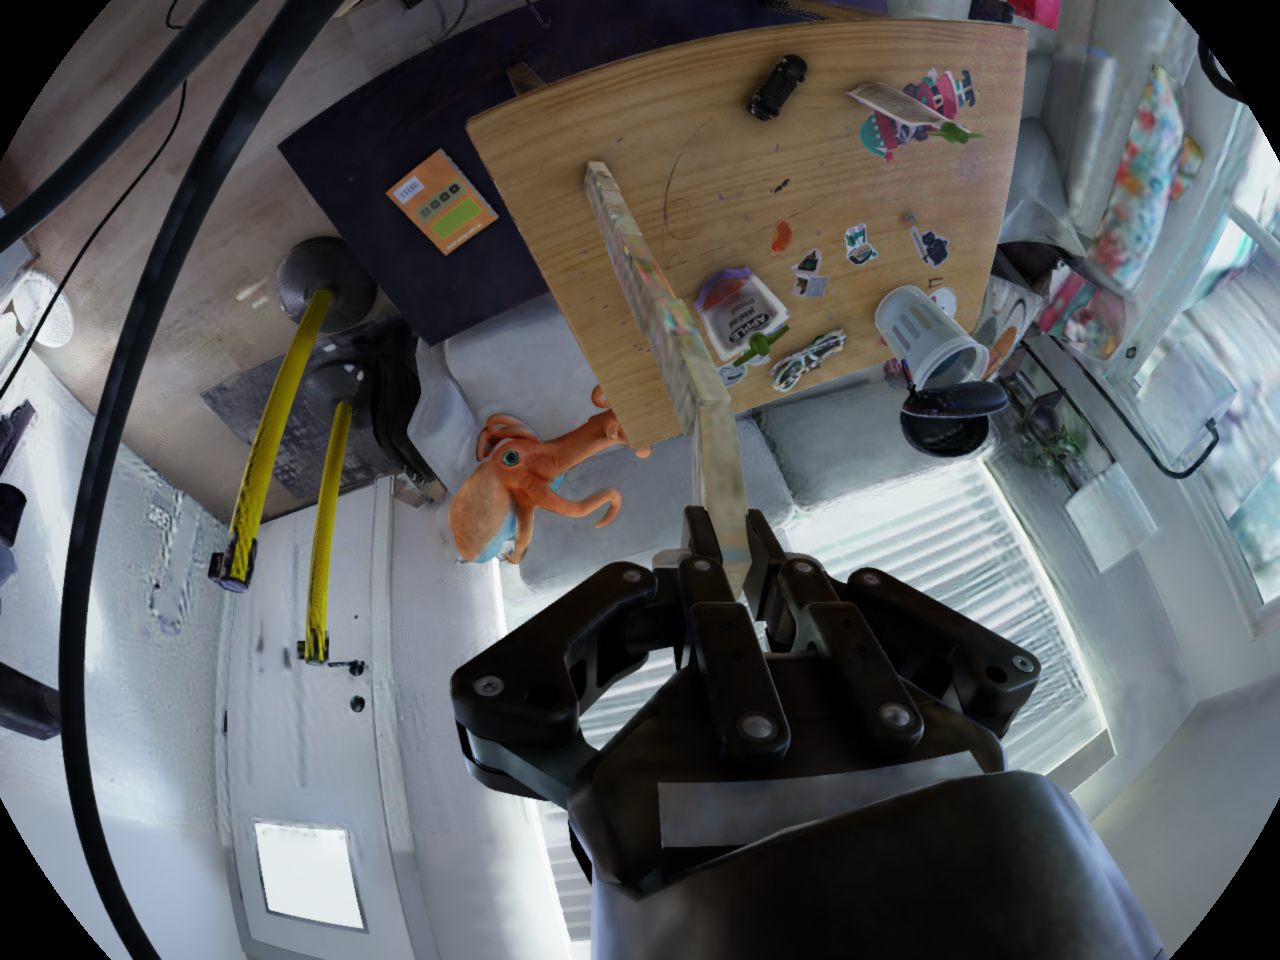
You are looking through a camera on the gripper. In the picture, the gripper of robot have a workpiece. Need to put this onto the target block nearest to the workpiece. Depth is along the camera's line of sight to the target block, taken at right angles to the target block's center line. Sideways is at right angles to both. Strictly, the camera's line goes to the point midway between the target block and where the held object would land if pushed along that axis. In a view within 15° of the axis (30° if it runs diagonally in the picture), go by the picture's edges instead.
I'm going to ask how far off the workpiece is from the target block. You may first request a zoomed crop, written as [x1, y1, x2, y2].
[690, 350, 910, 570]
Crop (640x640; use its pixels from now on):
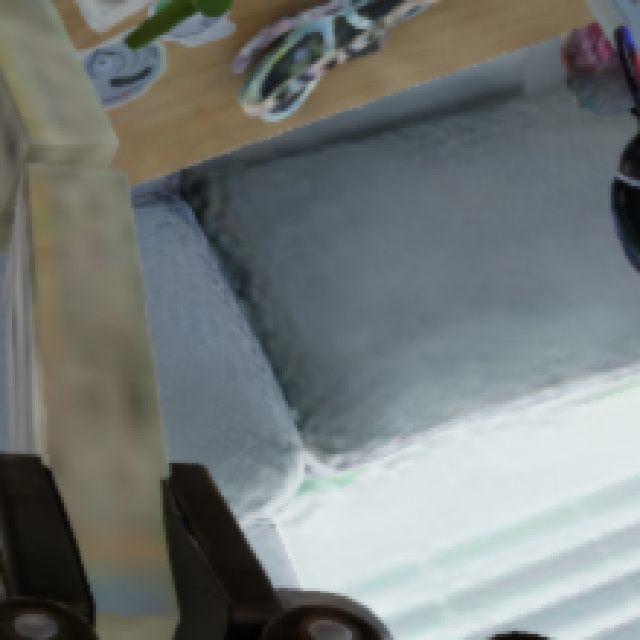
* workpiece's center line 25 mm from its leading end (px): [73, 353]
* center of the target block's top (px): [51, 201]
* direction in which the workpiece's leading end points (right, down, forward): [0.04, -0.73, 0.69]

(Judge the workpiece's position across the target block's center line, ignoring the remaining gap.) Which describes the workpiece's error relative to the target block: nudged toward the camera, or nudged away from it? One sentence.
It's nudged toward the camera.

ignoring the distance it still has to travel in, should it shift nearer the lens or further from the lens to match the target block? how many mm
further from the lens, 2.0 mm

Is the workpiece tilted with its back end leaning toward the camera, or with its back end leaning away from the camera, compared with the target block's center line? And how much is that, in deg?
15° toward
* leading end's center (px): [62, 231]
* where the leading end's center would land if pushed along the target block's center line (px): [47, 194]

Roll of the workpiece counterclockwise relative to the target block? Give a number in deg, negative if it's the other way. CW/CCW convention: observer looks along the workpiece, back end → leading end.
+8

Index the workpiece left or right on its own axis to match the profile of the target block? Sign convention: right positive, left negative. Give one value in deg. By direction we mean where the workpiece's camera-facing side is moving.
+8
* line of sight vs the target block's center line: 53°

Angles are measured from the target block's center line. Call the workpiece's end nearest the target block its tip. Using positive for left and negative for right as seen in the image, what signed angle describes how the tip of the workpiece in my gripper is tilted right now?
-11°

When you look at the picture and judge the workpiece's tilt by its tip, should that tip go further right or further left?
The tip should go further left.

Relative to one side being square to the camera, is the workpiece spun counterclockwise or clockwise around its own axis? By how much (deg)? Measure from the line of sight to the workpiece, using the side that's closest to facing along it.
12° clockwise
